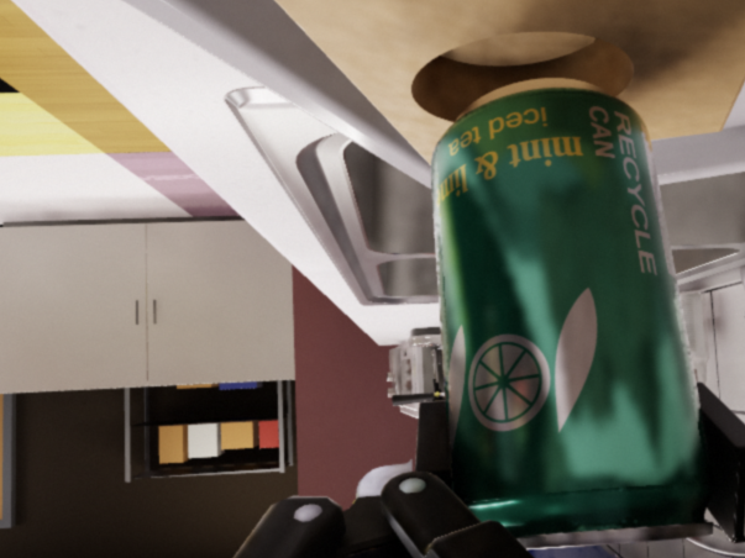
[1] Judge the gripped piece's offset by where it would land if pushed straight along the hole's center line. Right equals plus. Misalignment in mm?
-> 3.0 mm

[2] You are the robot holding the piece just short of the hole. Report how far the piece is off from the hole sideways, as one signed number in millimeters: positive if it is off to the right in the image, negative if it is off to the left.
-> +3.0 mm

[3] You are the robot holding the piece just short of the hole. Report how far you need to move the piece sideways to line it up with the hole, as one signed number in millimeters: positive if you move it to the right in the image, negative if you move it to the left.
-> -3.0 mm

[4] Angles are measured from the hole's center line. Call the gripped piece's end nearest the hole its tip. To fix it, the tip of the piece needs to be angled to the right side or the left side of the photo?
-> It needs to be angled to the right side.

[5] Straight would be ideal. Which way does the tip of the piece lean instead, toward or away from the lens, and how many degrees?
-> Away from the lens, 14°

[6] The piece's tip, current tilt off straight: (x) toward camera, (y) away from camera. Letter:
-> y

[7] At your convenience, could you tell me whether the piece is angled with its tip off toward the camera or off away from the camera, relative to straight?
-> Away
